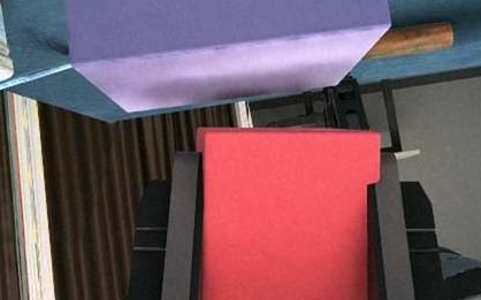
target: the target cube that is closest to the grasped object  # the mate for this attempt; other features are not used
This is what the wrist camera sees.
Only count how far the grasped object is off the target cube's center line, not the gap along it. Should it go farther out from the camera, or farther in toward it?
Farther in toward the camera, 19.9 mm.

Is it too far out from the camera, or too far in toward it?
Too far out from the camera, 19.9 mm.

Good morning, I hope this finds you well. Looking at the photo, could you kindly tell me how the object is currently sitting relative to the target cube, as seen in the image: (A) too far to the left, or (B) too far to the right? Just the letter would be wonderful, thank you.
B

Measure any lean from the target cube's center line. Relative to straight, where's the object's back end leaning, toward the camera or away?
It's leaning away from the camera.

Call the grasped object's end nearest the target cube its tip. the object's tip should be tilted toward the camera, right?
no

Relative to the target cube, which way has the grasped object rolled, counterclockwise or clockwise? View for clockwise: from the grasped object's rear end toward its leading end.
Clockwise

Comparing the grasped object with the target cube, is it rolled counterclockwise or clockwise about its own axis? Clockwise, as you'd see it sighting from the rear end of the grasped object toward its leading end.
Clockwise

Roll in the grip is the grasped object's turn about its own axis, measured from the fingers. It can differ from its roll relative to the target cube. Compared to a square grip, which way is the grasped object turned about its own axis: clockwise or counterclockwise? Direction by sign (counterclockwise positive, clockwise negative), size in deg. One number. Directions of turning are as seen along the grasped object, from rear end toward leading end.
-8
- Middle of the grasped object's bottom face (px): (278, 129)
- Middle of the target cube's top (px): (233, 78)
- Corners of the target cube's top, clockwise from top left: (67, 67), (394, 26), (338, 85), (125, 113)
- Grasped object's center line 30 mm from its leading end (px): (277, 262)
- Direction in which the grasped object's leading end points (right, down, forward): [0.01, -1.00, 0.00]
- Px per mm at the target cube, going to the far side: 1.0

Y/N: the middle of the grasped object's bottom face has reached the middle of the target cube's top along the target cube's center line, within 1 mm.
No
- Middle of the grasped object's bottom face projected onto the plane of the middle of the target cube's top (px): (273, 90)
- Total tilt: 11°
